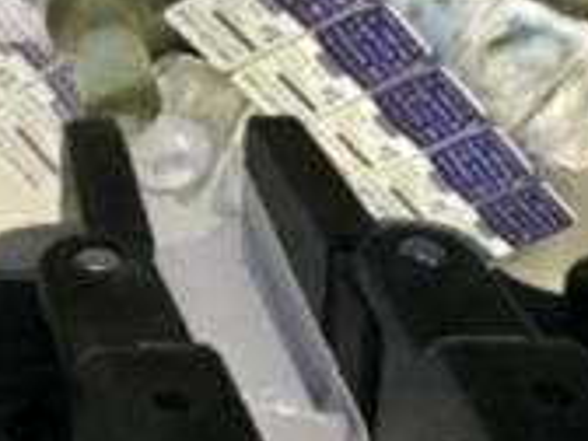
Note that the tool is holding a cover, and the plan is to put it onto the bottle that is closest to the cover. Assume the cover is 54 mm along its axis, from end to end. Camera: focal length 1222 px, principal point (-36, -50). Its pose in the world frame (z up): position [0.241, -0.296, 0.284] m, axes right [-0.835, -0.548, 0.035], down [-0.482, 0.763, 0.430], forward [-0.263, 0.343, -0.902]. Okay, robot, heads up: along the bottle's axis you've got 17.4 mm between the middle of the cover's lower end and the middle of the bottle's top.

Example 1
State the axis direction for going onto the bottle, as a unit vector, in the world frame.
[0.00, 0.00, -1.00]
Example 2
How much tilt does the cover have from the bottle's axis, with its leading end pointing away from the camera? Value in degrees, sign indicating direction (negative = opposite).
5
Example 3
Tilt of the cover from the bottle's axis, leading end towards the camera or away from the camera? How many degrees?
Away, 5 deg
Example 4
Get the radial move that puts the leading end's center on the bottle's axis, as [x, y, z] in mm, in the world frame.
[3.4, 1.3, 0.0]
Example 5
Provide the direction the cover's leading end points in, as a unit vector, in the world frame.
[-0.05, 0.07, -1.00]
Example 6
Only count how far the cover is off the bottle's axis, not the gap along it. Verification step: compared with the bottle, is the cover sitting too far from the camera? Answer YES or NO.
YES
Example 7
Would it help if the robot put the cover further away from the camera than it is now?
No
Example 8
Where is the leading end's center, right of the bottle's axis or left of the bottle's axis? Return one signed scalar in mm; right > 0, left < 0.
3.2
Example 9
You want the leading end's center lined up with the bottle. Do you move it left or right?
Left
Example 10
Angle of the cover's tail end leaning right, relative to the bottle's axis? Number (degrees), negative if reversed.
2
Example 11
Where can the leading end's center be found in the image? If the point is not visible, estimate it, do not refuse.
(168, 181)
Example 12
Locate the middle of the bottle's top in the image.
(124, 109)
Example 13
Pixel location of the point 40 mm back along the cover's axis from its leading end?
(238, 373)
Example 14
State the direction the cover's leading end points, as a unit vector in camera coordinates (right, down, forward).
[-0.04, -0.35, 0.94]
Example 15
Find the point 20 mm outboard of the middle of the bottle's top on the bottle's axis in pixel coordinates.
(146, 189)
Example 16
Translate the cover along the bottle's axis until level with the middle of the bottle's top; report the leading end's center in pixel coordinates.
(147, 113)
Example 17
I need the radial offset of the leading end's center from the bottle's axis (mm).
3.7 mm
